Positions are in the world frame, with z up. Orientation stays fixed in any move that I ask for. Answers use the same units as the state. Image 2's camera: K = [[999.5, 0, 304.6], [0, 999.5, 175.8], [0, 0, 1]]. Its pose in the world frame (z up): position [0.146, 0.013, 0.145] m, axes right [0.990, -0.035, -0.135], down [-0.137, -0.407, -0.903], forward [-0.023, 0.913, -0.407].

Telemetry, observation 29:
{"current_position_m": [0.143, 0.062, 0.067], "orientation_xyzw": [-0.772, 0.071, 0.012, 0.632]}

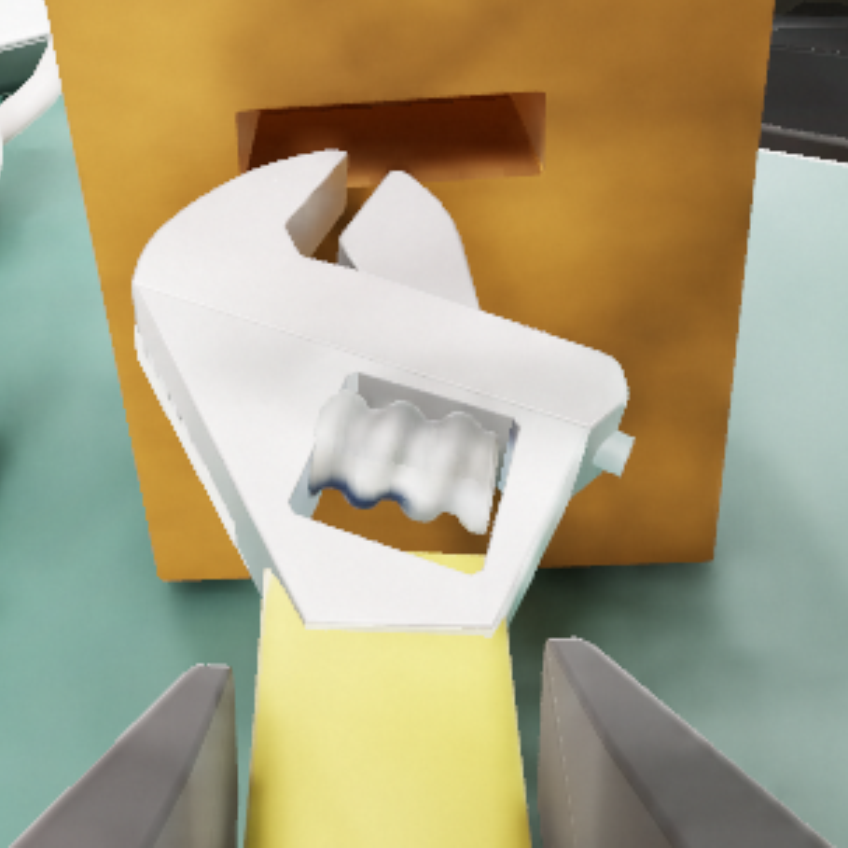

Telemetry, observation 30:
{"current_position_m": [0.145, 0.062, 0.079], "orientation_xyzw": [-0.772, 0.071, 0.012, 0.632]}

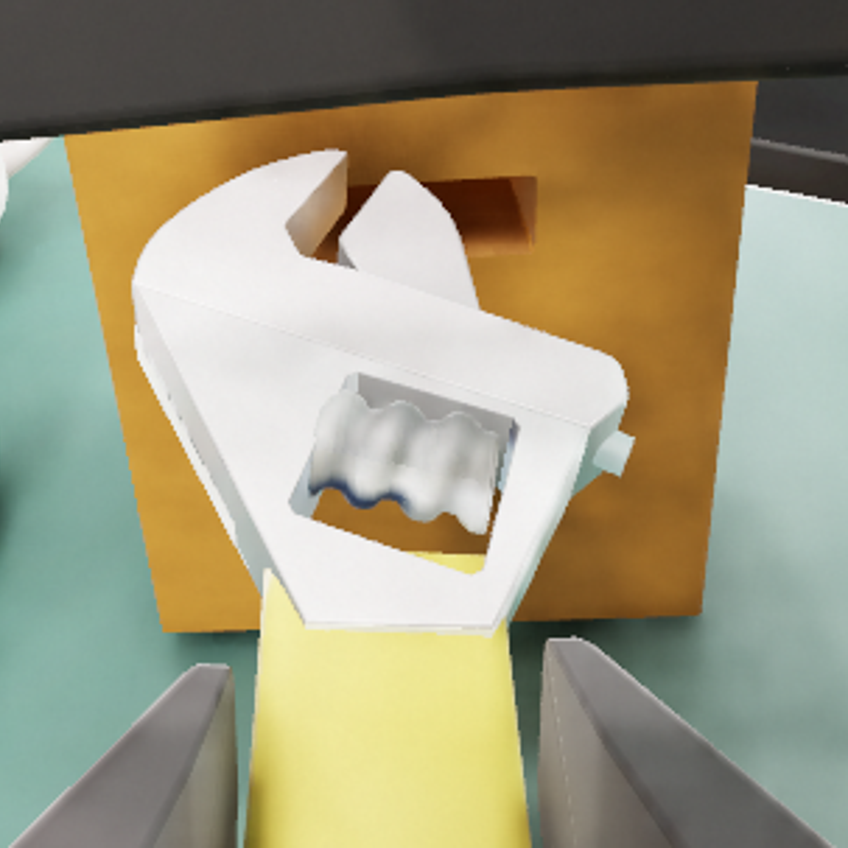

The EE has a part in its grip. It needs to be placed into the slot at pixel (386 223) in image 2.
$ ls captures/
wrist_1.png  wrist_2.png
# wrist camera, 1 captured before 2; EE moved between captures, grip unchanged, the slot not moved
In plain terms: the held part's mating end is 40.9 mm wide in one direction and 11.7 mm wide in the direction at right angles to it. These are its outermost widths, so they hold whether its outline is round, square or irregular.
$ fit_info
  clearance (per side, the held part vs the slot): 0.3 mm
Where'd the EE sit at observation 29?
[0.143, 0.062, 0.067]

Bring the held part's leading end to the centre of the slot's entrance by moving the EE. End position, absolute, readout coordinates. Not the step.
[0.153, 0.066, 0.069]
